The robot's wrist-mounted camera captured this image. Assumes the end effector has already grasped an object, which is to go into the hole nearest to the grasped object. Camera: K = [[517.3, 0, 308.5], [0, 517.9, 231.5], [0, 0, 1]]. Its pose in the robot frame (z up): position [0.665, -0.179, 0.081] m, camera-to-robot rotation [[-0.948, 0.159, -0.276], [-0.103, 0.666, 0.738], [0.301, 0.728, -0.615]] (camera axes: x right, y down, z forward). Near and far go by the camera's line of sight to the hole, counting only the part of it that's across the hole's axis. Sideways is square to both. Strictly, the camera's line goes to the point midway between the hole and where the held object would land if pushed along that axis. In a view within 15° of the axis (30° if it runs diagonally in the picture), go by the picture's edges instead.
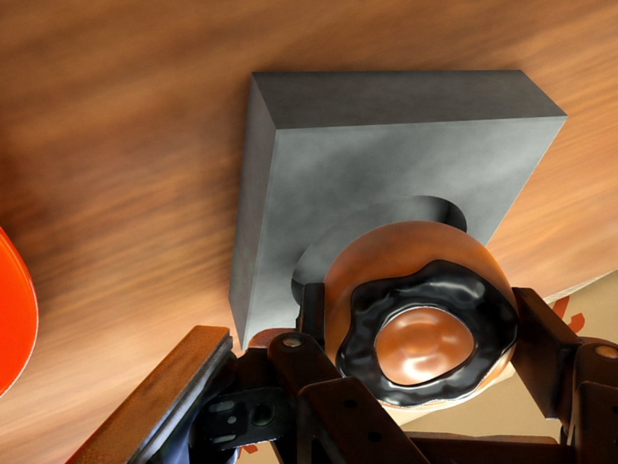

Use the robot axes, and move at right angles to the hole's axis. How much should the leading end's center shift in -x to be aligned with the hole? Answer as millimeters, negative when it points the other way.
-4.1
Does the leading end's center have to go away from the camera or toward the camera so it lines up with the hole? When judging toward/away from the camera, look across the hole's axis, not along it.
toward
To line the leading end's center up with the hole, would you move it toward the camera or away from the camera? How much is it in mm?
toward, 2.1 mm
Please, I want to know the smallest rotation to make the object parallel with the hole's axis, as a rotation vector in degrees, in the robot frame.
[-22, -22, 0]
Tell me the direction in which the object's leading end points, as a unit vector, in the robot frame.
[-0.36, 0.36, -0.86]
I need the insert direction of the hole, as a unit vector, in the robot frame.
[0.00, 0.00, -1.00]
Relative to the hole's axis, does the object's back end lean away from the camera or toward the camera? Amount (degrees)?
toward, 29.6 degrees
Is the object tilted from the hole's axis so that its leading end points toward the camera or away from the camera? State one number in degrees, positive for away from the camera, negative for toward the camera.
29.6
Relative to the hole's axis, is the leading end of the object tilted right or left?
right
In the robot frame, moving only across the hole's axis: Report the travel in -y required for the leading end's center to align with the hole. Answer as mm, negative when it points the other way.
0.2
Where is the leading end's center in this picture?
(409, 297)
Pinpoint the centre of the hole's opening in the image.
(380, 263)
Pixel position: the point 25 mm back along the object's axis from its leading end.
(420, 345)
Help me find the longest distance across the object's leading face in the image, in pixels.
177 px
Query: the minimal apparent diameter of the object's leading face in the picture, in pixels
146 px
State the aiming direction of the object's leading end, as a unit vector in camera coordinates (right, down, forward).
[0.04, -0.44, 0.90]
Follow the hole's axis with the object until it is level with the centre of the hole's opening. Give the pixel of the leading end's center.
(391, 261)
